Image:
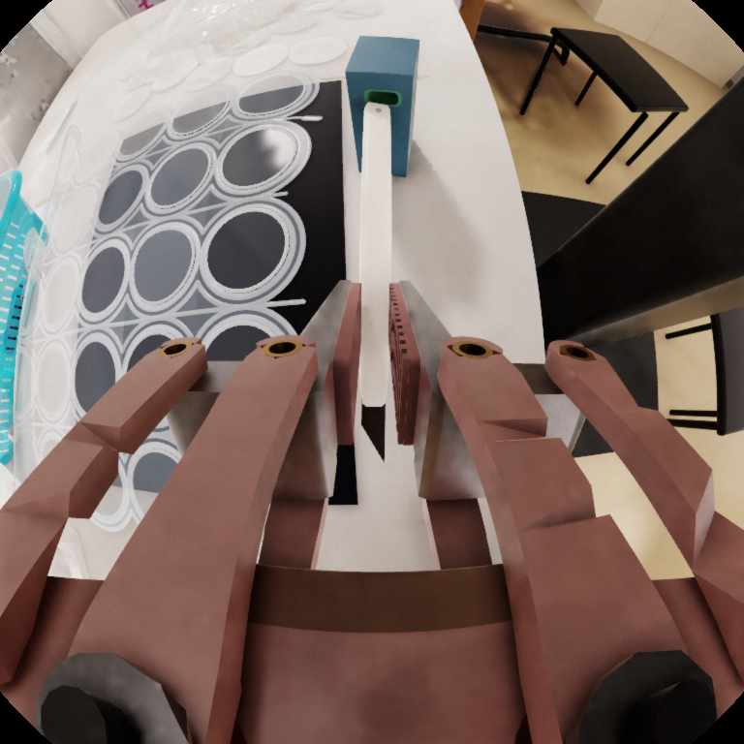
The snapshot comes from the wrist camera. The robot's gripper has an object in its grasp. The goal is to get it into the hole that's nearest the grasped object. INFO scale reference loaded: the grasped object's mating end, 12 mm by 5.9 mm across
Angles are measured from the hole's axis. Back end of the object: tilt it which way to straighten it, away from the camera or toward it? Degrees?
Away from the camera, 3°
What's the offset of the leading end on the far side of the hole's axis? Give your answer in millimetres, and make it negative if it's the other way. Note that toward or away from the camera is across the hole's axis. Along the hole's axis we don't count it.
+2.9
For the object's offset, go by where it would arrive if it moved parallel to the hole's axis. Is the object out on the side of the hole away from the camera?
Yes
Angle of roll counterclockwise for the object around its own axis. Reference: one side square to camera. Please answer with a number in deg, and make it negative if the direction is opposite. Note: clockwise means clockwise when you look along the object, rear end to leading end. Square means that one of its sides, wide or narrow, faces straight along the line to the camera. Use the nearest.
-13
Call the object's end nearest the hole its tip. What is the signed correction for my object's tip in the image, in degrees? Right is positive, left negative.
8°
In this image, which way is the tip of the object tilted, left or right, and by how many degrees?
Left, 8 degrees
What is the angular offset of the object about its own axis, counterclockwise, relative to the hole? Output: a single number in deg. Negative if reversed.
-15
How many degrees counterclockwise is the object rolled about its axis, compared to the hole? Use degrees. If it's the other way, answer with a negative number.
-15
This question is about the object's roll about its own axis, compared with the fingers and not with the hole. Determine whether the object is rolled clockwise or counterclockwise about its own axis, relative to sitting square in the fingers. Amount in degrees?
13° clockwise
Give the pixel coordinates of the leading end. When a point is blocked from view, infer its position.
(377, 105)
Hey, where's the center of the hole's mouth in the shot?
(382, 98)
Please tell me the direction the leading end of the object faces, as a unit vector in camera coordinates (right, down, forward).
[0.01, -1.00, 0.09]
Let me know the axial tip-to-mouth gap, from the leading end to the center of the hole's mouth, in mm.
3.5
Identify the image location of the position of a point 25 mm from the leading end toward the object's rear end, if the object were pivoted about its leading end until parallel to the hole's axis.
(368, 140)
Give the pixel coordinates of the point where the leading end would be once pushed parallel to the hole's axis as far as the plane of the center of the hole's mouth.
(378, 101)
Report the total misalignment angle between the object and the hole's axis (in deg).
8
